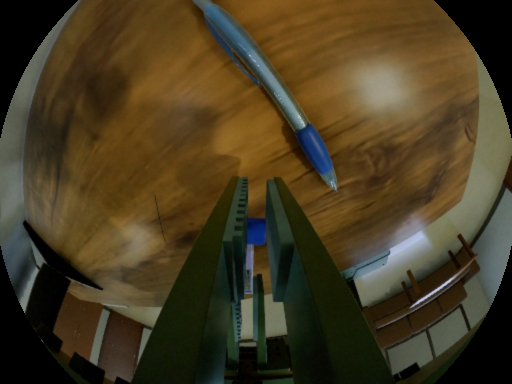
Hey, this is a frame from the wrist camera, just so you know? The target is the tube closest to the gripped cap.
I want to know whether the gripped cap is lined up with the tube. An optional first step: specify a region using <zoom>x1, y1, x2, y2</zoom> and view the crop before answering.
<zoom>200, 190, 300, 290</zoom>
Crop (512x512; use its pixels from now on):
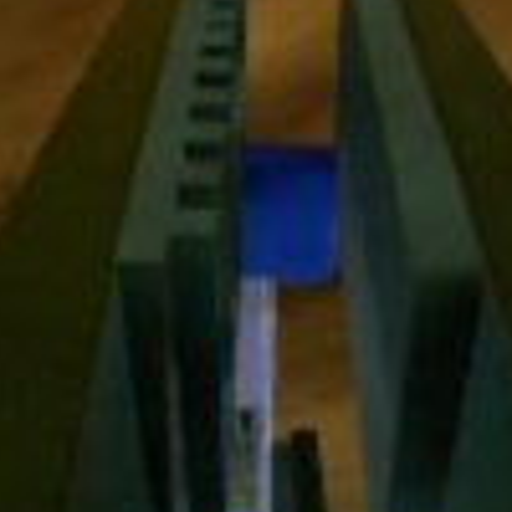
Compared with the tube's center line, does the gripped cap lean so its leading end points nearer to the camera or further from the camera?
Nearer
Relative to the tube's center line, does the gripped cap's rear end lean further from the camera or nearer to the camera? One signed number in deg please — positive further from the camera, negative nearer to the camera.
17
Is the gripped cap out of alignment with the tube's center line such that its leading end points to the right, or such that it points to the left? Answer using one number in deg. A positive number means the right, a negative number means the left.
-1
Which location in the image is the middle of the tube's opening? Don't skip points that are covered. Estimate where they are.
[224, 294]
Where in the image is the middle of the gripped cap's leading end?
[283, 269]
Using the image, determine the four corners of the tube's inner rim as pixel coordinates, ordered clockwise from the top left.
[181, 279], [268, 280], [269, 308], [179, 308]
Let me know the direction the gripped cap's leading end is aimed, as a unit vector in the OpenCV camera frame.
[-0.02, 0.93, 0.36]
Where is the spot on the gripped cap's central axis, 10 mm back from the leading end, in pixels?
[285, 181]
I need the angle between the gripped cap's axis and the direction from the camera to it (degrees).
53°
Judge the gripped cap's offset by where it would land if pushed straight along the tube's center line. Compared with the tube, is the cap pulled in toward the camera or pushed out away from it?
Pulled in
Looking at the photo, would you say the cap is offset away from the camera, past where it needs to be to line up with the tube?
No
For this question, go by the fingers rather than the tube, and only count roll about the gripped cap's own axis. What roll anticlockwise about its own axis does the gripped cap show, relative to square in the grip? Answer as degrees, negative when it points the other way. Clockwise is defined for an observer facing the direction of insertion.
-2
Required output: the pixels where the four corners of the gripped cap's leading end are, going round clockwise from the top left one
[236, 256], [332, 259], [332, 281], [233, 278]
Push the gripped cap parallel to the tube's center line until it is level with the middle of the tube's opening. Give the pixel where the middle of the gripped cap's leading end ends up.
[282, 327]
